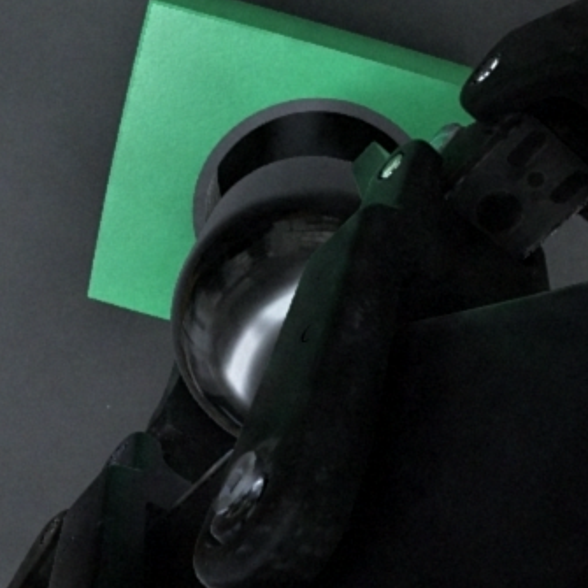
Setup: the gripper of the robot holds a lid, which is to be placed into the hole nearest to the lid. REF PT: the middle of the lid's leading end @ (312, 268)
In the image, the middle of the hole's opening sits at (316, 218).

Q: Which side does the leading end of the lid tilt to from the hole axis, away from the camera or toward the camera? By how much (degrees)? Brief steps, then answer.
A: If it were straight, the lid would be seen about 28° from end-on
It's seen about 18° from end-on
Its tail end leans 28 - 18 = 10° toward the camera, so its leading end points away from the camera
Answer: away, 10°
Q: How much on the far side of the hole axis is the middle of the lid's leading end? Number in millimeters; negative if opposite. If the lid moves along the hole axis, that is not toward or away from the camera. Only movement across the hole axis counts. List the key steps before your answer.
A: Leading end at (312, 268), hole at (316, 218)
Gap along the axis ≈ 10.9 mm
Pushed straight in, it lands at (310, 248)
Its miss has a component of 29.1 px away from the camera
Scale that way ≈ 3.71 px/mm
Offset = 29.1 / 3.71 = 7.8 mm
Answer: 7.8
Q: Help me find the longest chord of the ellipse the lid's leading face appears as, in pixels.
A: 227 px
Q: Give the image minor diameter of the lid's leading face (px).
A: 213 px
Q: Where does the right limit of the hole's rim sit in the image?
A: (425, 207)
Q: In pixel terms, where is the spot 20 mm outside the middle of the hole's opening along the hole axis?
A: (319, 255)
